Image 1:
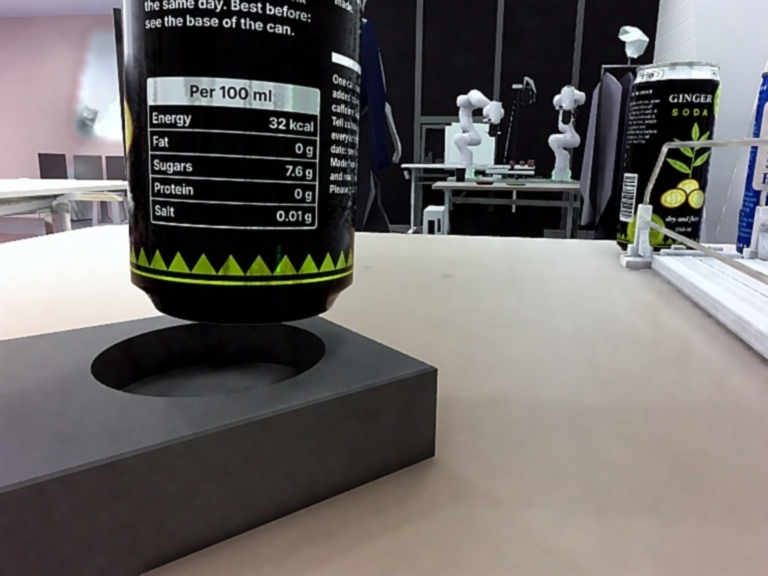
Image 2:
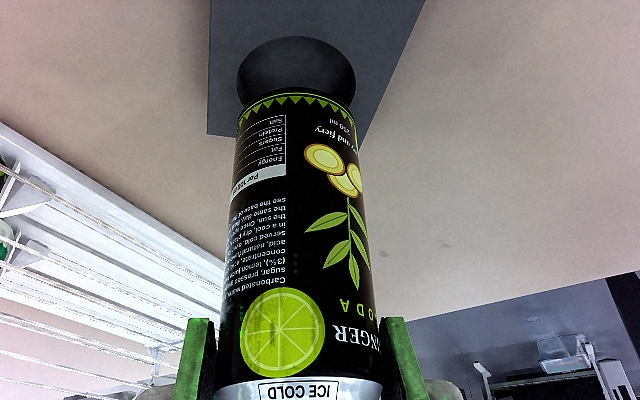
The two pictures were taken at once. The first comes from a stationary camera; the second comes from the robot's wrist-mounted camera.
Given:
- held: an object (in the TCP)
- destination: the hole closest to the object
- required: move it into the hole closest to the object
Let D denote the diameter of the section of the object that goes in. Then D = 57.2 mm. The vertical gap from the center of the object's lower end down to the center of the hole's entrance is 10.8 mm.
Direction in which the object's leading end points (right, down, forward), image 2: [-0.04, -0.84, 0.54]

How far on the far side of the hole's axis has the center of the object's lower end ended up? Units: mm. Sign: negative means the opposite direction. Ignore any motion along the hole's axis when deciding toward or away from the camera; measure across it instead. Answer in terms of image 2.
10

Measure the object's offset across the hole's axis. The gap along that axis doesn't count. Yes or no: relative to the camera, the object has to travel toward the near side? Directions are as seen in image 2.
Yes
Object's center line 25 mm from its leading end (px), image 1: [246, 212]

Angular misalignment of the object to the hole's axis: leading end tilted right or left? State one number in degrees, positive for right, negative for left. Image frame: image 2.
0
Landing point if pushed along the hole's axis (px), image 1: [248, 342]
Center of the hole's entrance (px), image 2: [296, 89]

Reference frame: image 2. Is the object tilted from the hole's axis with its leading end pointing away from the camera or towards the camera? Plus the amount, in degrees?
3° towards

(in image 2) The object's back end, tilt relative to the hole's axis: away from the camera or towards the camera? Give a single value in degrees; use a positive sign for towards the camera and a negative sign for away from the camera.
-3
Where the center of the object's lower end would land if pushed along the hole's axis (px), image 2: [296, 105]
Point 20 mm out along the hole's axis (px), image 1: [209, 277]
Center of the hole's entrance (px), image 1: [214, 351]
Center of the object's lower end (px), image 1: [246, 304]
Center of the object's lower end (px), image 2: [296, 120]

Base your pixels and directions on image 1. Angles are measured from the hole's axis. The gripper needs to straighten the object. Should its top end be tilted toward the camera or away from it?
toward

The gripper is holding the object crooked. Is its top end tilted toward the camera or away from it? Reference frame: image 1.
away

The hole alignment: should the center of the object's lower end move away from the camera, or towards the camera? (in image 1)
Towards

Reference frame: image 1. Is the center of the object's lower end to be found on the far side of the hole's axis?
Yes
